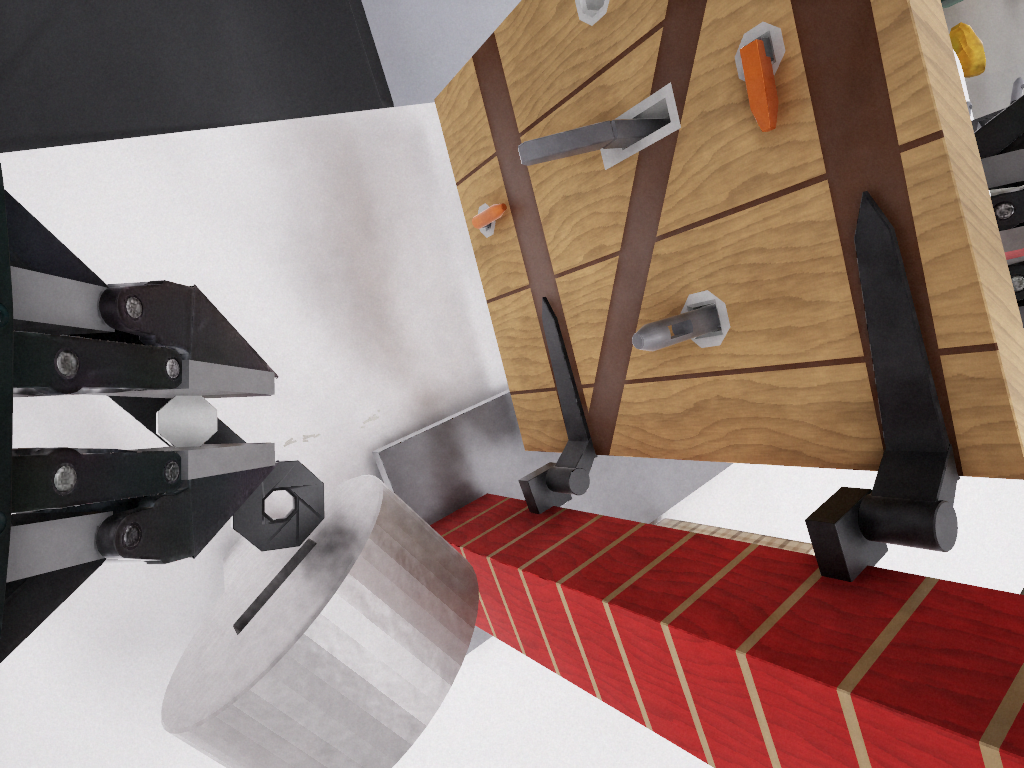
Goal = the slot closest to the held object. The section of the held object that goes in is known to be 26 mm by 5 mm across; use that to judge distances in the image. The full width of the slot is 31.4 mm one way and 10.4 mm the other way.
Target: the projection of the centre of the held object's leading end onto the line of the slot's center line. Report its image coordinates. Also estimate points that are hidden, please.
(270, 579)
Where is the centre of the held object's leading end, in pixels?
(310, 531)
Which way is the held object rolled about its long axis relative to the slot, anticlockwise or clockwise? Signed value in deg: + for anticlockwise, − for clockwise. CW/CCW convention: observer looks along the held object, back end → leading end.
0
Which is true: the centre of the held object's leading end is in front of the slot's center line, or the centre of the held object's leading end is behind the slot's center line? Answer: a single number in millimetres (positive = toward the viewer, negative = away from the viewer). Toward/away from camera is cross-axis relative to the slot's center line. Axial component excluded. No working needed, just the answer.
-2
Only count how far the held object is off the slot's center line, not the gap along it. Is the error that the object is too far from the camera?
Yes
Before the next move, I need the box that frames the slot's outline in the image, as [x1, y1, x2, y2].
[232, 538, 317, 635]
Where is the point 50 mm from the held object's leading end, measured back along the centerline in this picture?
(179, 420)
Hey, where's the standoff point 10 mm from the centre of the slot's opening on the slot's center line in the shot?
(249, 563)
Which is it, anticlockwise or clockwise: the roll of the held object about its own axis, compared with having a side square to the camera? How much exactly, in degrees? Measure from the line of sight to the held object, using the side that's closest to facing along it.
Anticlockwise, 3 degrees
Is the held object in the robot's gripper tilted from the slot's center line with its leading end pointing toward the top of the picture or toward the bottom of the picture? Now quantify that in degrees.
0 degrees
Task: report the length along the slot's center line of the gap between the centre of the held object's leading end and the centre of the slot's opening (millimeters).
2 mm
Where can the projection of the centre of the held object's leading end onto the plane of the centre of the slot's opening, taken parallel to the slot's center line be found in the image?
(315, 535)
